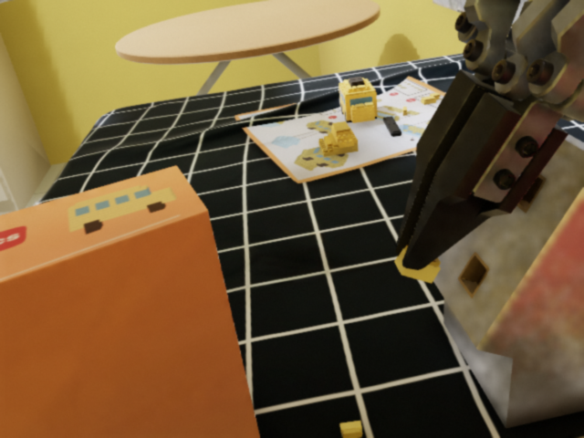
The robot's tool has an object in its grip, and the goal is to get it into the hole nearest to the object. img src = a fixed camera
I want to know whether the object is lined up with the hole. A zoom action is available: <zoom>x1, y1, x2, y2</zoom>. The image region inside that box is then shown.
<zoom>420, 230, 520, 330</zoom>
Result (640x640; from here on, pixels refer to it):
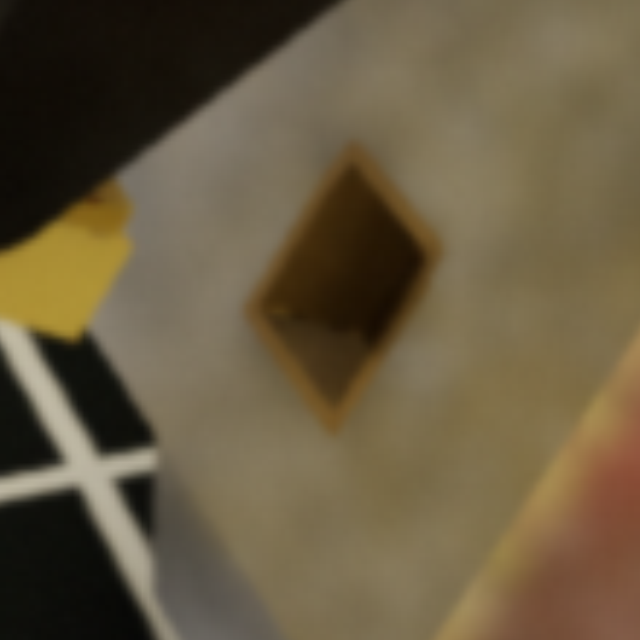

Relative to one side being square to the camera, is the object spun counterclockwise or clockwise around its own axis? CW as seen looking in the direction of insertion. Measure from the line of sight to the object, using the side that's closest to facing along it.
clockwise

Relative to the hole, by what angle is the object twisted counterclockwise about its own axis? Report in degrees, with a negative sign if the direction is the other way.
0

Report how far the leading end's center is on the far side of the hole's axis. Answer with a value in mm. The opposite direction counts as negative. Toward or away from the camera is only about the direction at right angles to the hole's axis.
-1.0

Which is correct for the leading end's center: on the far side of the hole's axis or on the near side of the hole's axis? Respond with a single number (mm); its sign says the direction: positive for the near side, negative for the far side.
1.0

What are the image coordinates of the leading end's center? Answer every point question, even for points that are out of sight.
[85, 240]

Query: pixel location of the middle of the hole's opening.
[341, 283]

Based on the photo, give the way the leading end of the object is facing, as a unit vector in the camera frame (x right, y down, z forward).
[0.92, 0.27, 0.28]

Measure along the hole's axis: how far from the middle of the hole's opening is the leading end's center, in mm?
16.4 mm

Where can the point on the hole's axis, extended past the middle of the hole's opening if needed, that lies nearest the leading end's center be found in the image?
[83, 209]

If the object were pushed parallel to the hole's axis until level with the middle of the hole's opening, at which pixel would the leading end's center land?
[344, 314]
